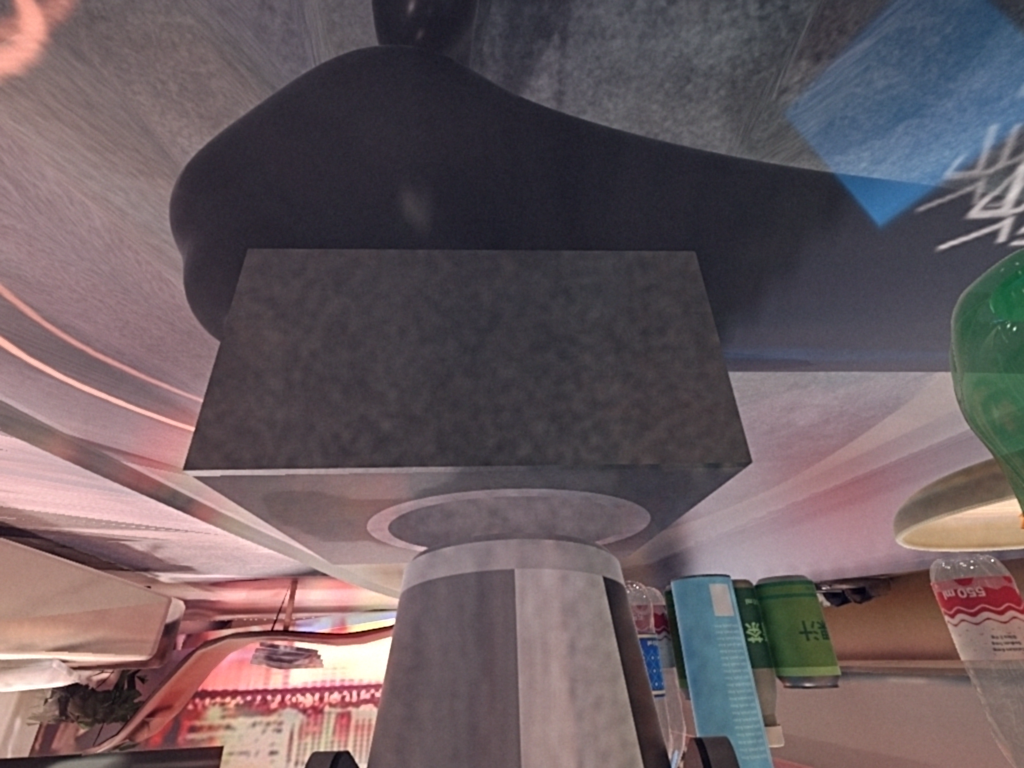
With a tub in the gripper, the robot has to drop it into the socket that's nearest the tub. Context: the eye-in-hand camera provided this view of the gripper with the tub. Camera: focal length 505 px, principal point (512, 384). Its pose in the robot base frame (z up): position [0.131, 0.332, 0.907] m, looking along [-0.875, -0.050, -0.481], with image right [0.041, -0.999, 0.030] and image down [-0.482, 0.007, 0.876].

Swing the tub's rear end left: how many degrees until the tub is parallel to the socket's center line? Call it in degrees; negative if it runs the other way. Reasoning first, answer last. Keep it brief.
Leading end at (512, 565)
30 mm back along its center line: (516, 710)
If it were straight, that would be at (516, 710)
The difference has a component of 0.2 px right
At about 4.66 px/mm, that's 0.2 / 4.66 = 0.0 mm
Its rear end leans asin(0.0 / 30) = 0° that way
Answer: 0
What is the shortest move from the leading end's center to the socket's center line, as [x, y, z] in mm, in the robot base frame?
[0.7, 0.4, 0.0]
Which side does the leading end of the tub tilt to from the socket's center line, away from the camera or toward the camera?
away
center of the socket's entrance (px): (509, 530)
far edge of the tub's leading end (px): (512, 590)
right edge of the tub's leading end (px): (614, 562)
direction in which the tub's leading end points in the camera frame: [-0.03, -0.82, 0.57]
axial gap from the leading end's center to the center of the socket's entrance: 8.4 mm
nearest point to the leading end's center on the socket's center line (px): (510, 565)
